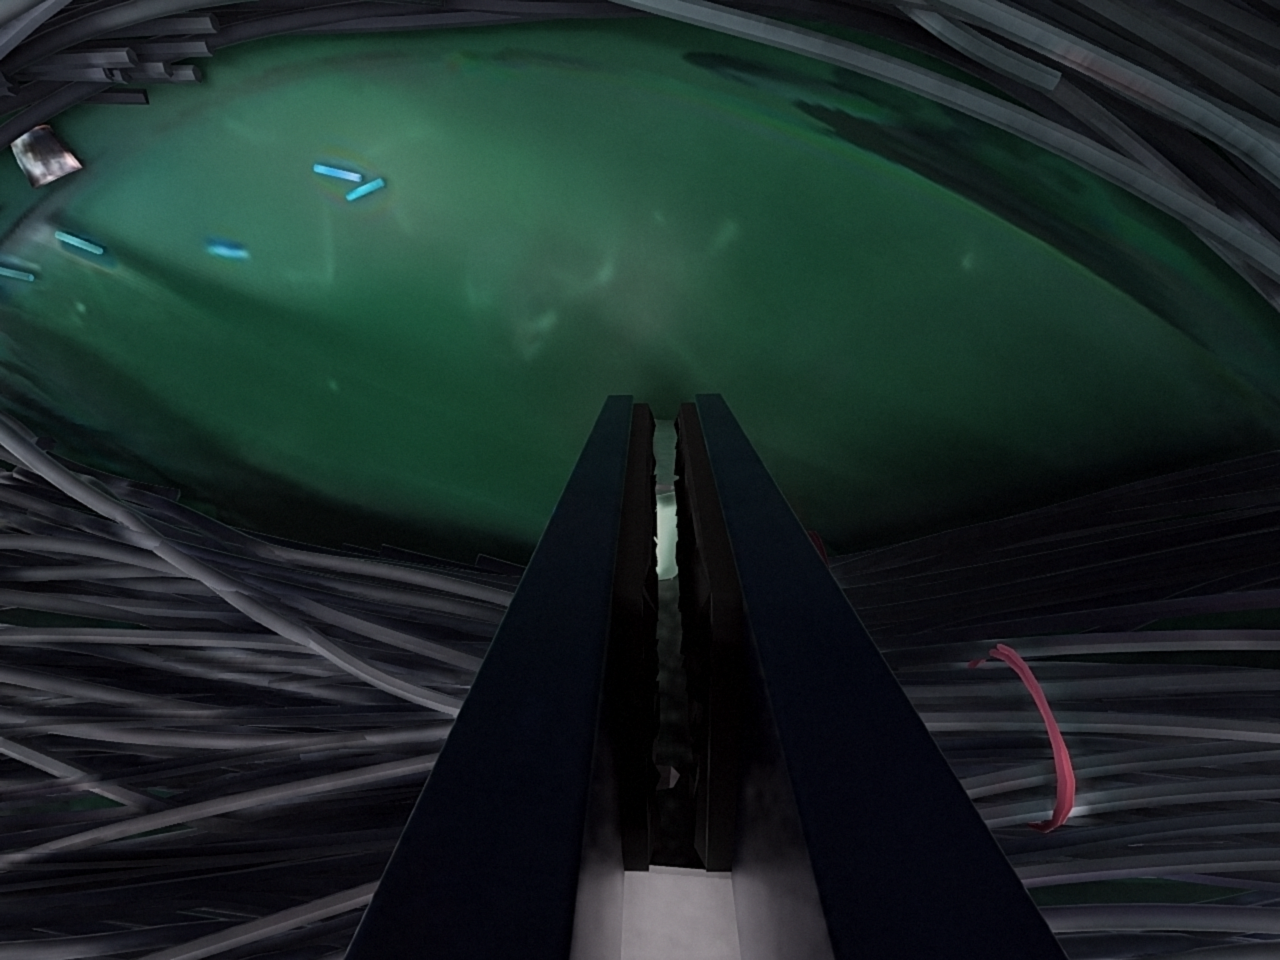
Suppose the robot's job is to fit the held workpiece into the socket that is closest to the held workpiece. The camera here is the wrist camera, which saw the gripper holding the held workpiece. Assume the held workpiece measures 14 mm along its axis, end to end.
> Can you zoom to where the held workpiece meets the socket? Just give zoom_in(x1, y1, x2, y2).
zoom_in(580, 470, 720, 610)
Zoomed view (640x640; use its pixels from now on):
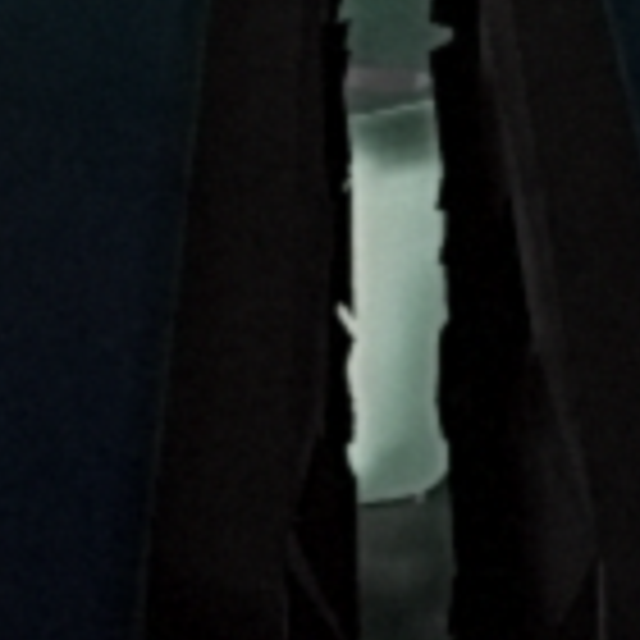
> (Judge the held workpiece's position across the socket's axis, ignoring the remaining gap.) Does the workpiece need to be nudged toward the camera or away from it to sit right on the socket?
Away from it
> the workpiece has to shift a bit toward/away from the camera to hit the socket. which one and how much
away, 2.0 mm
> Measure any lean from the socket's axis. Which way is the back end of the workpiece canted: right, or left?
It's canted left.
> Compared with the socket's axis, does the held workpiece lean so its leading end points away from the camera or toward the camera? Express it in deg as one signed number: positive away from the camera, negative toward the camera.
0
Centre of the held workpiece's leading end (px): [386, 511]
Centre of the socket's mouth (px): [366, 484]
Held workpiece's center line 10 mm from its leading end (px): [388, 230]
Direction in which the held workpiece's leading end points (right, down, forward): [0.00, 0.95, 0.32]
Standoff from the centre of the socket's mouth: 0.01 cm
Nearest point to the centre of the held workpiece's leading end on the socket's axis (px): [366, 481]
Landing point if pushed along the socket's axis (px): [386, 514]
